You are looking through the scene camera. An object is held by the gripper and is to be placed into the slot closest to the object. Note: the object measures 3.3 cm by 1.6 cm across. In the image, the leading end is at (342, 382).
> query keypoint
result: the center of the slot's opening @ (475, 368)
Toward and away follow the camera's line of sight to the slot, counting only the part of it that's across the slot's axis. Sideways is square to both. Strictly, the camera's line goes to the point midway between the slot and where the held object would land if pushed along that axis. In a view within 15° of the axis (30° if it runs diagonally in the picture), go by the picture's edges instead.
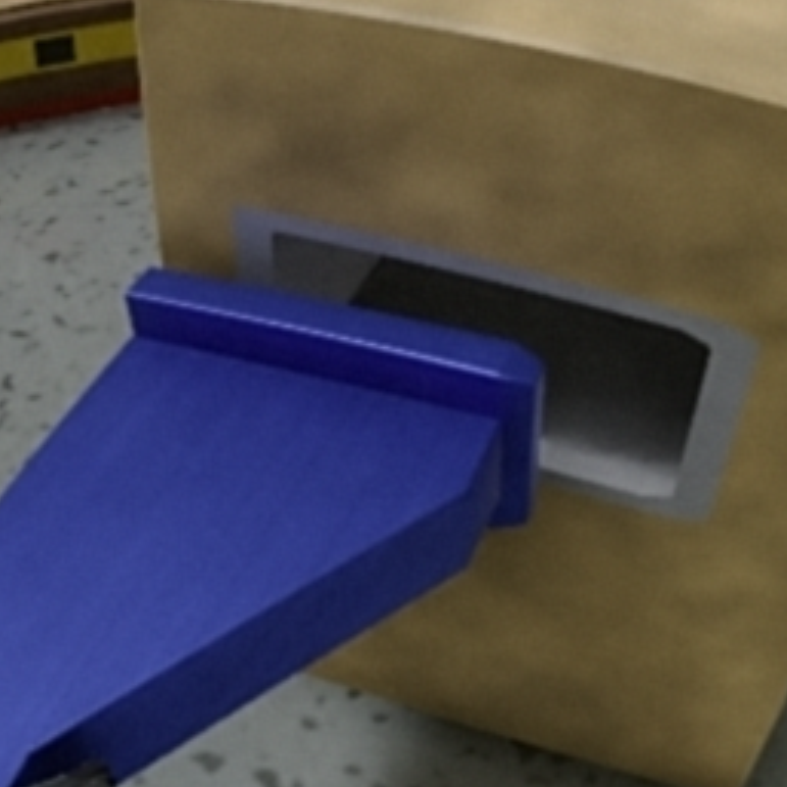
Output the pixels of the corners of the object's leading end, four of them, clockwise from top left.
(148, 263), (550, 347), (538, 504), (180, 413)
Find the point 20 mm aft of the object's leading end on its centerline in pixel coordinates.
(223, 568)
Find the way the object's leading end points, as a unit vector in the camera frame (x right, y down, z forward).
[0.26, -0.72, 0.64]
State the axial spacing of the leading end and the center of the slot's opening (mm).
2
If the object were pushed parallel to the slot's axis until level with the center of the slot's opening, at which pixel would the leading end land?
(354, 364)
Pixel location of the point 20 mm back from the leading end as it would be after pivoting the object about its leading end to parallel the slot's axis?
(225, 565)
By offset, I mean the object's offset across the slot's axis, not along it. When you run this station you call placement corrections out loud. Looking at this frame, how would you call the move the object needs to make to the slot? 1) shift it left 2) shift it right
2
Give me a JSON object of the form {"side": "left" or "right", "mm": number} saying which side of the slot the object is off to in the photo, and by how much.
{"side": "left", "mm": 8}
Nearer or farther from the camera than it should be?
farther
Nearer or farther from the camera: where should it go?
nearer
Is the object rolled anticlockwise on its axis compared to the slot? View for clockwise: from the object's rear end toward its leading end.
yes
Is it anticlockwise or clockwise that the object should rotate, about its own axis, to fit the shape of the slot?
clockwise
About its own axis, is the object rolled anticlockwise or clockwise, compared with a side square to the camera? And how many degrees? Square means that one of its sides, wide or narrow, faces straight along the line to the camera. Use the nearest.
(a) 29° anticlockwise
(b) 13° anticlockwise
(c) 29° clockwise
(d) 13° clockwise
a
